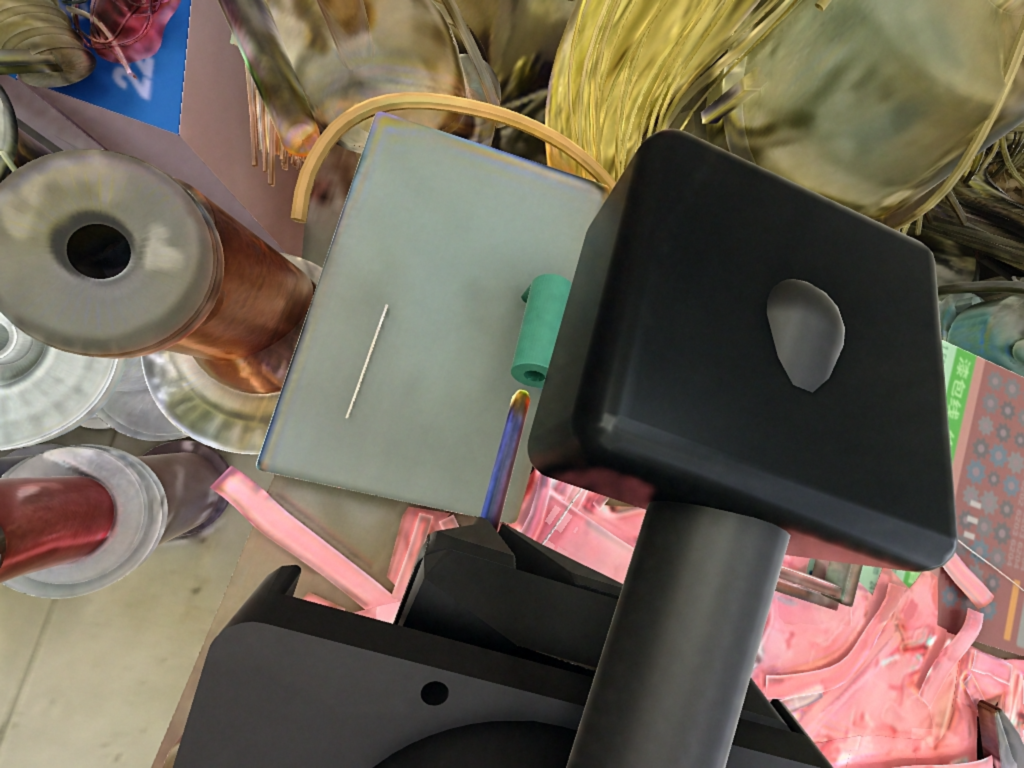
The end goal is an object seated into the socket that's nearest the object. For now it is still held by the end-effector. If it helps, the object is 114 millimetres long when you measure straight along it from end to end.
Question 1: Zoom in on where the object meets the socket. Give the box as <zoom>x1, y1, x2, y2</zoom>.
<zoom>470, 360, 570, 460</zoom>
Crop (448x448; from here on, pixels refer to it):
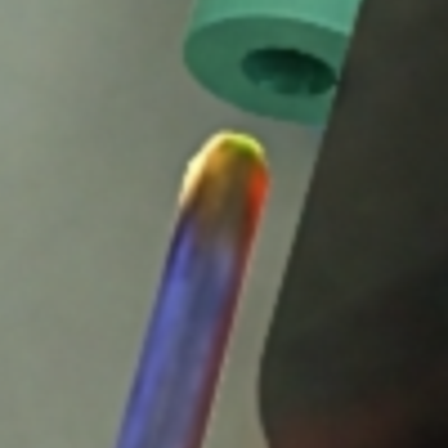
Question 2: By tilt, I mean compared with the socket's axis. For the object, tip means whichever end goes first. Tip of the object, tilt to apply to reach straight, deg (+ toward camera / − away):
-4°
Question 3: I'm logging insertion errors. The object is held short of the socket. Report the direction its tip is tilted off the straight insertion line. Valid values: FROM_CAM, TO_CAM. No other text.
TO_CAM
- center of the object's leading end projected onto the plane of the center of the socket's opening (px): (250, 81)
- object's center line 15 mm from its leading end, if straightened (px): (208, 275)
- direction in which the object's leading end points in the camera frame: [0.24, -0.89, 0.38]
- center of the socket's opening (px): (288, 72)
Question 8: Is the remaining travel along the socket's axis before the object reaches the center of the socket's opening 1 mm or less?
no
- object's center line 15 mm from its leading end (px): (202, 277)
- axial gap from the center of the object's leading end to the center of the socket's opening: 7.5 mm
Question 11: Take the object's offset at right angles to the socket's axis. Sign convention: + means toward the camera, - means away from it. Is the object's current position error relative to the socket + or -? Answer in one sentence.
The error is -.
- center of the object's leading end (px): (237, 144)
